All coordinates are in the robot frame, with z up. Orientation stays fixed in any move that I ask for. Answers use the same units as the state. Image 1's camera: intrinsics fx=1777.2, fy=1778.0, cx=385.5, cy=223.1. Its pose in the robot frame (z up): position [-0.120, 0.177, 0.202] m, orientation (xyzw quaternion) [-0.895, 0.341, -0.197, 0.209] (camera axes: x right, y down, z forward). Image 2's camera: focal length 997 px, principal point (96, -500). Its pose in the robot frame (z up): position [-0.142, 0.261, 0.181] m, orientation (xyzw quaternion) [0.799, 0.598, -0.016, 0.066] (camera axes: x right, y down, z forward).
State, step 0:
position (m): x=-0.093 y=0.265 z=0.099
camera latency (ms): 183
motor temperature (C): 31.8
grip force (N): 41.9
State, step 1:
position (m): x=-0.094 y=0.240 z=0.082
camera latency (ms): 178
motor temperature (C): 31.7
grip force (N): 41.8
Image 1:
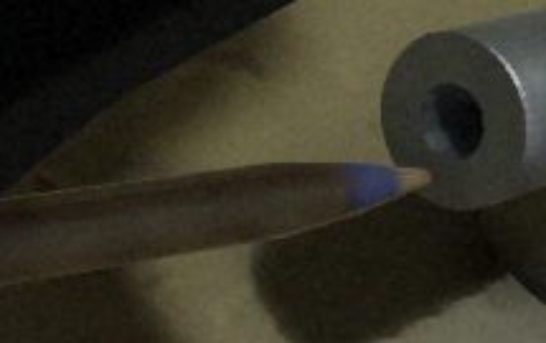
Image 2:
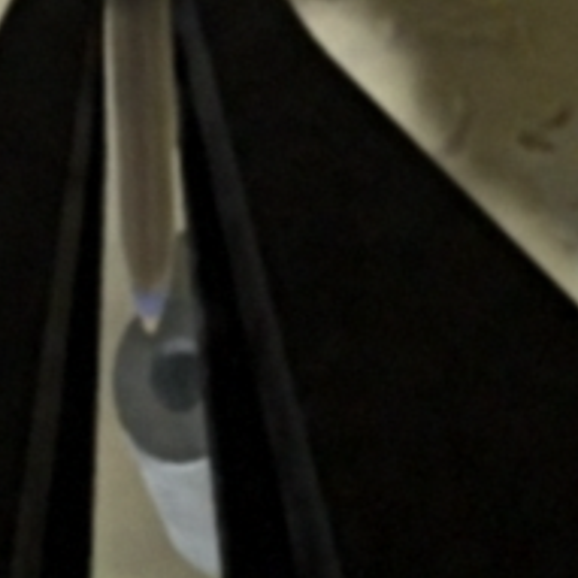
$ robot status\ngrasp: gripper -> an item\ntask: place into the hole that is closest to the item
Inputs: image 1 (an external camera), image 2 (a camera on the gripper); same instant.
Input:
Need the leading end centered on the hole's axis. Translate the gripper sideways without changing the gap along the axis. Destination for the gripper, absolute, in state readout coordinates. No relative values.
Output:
x=-0.092 y=0.243 z=0.086
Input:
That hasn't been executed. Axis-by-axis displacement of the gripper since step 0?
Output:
x=-0.001 y=-0.025 z=-0.017
